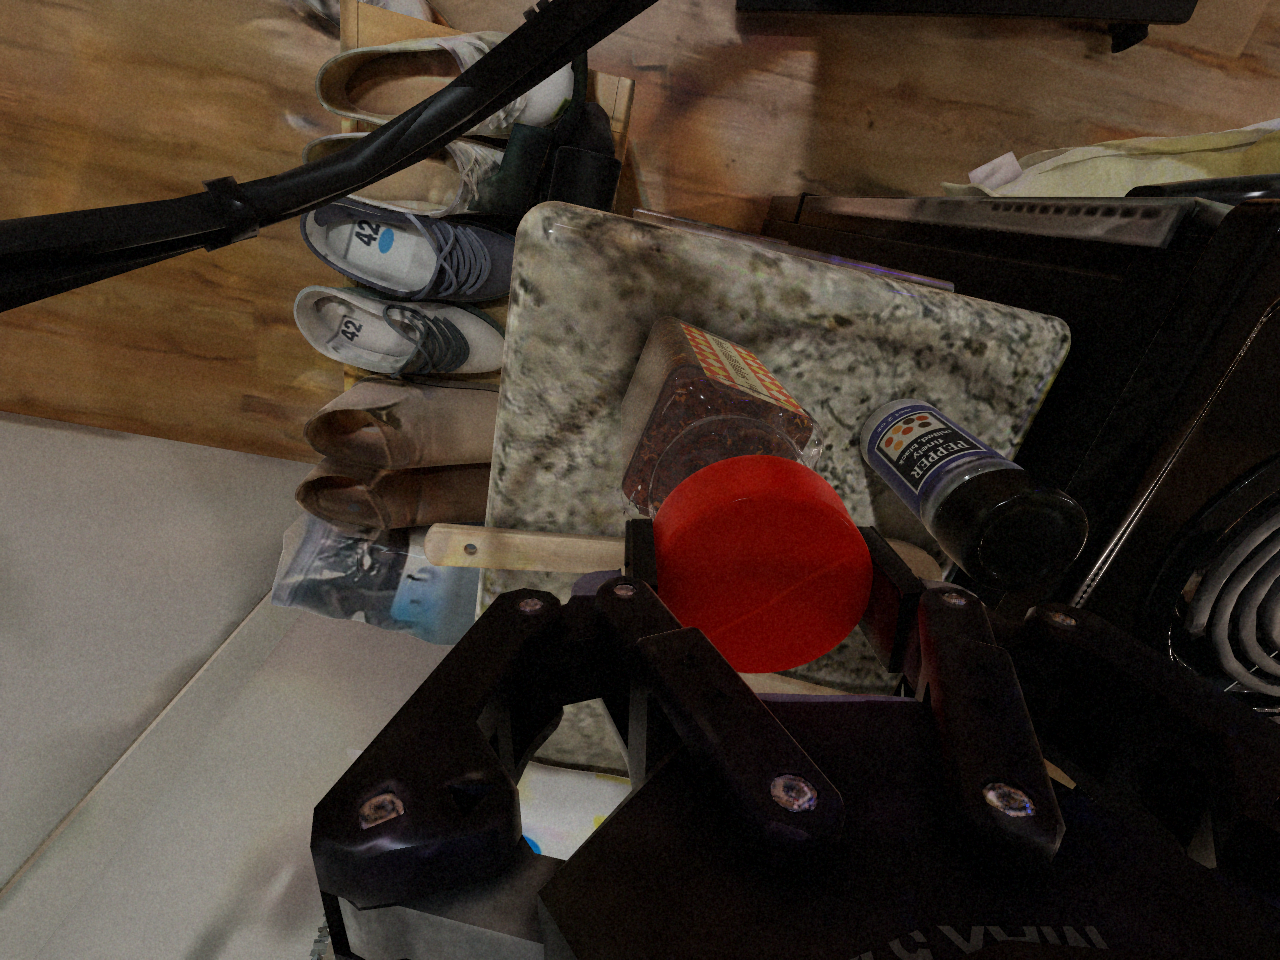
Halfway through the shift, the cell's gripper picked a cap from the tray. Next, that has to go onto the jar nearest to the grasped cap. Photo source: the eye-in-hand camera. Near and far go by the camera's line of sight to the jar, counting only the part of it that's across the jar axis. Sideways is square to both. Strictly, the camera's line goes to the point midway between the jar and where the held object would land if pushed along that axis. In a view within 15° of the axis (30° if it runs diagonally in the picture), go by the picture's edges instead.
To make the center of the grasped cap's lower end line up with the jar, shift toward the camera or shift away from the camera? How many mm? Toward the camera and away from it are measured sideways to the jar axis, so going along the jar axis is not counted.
toward, 2.3 mm
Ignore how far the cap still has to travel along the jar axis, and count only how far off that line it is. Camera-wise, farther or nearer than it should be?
Farther
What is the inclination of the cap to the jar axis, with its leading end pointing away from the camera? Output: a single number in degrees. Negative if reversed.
0.7
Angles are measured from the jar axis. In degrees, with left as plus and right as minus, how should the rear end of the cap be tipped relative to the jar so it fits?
-1.9°
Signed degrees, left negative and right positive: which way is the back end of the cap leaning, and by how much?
-1.9°
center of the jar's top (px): (740, 524)
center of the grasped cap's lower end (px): (747, 545)
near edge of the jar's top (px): (714, 449)
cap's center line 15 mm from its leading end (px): (756, 576)
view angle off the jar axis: 31.7°
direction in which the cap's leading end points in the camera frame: [0.01, -0.43, 0.90]
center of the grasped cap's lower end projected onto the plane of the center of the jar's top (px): (742, 530)
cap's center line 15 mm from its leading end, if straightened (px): (758, 576)
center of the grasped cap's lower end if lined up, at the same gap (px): (745, 539)
